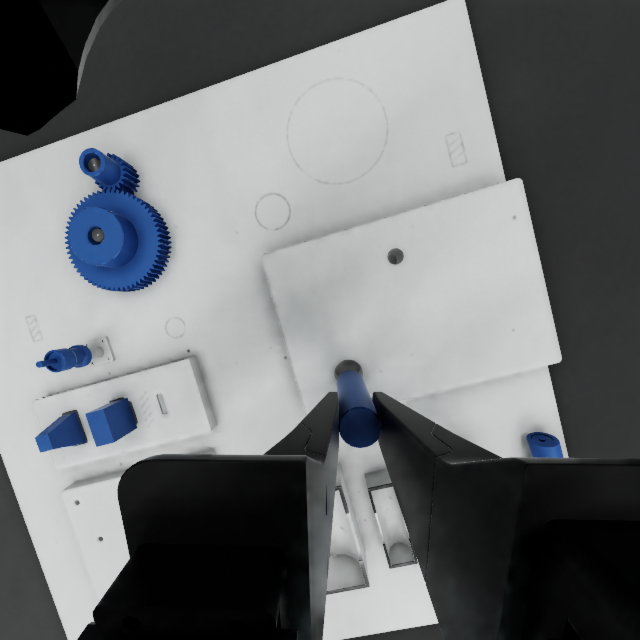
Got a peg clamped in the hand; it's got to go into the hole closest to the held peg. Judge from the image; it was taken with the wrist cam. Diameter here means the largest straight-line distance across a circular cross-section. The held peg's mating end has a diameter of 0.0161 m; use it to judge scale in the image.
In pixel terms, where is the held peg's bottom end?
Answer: (350, 383)
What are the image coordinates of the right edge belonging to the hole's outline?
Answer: (362, 370)
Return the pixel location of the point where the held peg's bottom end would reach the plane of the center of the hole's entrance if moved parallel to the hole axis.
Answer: (349, 381)
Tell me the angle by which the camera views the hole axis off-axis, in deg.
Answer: 17
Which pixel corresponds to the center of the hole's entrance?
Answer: (348, 373)
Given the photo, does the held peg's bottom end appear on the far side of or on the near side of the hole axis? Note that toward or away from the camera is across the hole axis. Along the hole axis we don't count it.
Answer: far side
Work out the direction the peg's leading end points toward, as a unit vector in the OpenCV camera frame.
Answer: [0.05, -0.06, 1.00]
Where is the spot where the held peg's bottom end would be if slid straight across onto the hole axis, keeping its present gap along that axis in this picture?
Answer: (348, 374)
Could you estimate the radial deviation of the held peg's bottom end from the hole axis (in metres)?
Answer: 0.0049
